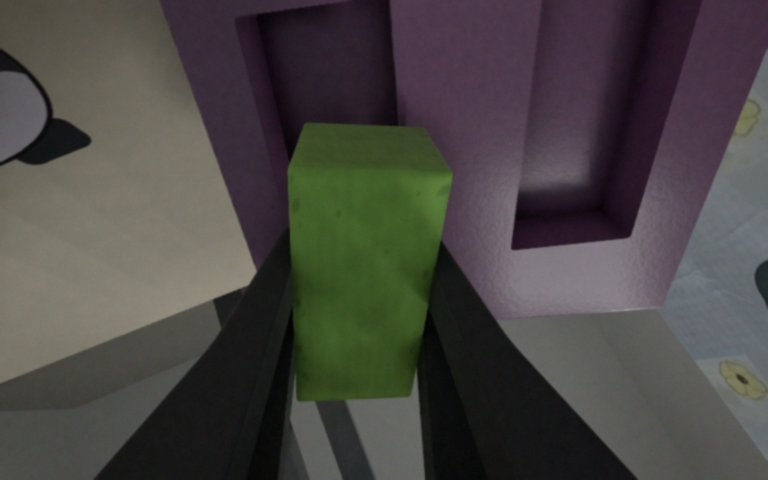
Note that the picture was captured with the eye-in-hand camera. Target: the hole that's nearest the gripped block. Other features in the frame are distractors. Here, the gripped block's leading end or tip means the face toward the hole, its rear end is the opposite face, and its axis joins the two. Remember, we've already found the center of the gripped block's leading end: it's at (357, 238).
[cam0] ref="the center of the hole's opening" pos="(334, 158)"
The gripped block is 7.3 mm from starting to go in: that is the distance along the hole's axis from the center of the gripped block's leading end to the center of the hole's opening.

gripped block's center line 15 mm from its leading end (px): (358, 272)
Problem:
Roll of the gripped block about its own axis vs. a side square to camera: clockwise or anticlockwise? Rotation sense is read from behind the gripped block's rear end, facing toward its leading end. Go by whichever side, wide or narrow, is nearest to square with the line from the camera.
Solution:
clockwise
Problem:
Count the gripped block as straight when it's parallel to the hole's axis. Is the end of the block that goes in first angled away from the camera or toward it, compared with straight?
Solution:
away
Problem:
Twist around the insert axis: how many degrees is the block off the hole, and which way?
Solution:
10°, clockwise
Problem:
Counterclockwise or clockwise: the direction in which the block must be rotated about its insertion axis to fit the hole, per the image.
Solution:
counterclockwise
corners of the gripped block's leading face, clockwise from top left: (299, 118), (425, 126), (398, 322), (306, 322)
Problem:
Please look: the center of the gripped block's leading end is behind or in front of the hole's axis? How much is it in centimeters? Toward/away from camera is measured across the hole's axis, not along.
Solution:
1.8 cm behind
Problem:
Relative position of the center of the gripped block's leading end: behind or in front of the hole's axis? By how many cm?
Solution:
1.8 cm behind
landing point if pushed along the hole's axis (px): (358, 224)
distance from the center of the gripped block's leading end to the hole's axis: 2.0 cm
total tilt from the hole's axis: 4°
